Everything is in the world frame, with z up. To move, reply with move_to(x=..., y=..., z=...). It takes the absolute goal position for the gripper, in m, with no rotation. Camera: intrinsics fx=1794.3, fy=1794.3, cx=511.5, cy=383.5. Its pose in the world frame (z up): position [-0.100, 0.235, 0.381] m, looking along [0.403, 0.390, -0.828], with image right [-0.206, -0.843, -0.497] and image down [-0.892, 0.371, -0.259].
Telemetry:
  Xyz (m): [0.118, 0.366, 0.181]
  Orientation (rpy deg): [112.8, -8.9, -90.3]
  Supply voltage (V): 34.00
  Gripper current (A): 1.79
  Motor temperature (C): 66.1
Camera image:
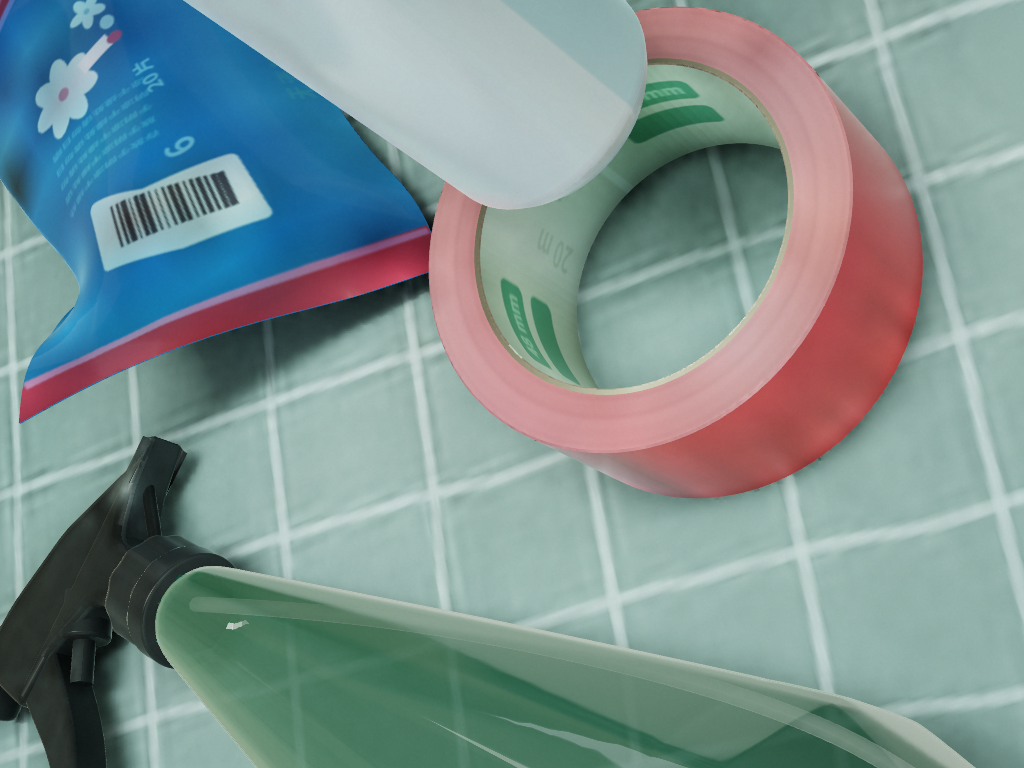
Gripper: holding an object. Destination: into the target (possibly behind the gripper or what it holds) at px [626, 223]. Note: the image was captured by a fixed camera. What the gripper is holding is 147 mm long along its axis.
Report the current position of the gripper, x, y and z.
[0.118, 0.366, 0.181]

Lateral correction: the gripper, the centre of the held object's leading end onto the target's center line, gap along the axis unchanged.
move_to(x=0.099, y=0.367, z=0.181)

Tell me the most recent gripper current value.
1.79 A

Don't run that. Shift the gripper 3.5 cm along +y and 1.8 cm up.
move_to(x=0.118, y=0.401, z=0.199)
